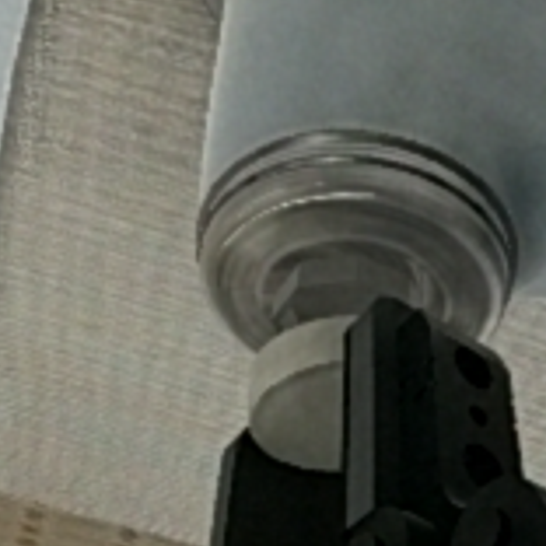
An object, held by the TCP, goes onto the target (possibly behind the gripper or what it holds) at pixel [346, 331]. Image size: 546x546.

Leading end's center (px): [341, 378]
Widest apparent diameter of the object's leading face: 188 px
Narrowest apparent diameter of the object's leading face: 114 px
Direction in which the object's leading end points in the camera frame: [-0.06, -0.82, 0.57]
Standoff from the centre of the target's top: 8 mm
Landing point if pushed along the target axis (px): [345, 341]

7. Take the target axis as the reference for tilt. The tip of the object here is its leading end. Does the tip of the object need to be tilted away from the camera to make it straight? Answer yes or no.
no

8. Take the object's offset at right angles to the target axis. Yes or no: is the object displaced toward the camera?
No

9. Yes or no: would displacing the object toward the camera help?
Yes

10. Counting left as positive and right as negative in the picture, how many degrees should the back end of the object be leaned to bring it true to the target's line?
11°

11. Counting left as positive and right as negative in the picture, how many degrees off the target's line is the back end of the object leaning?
-11°
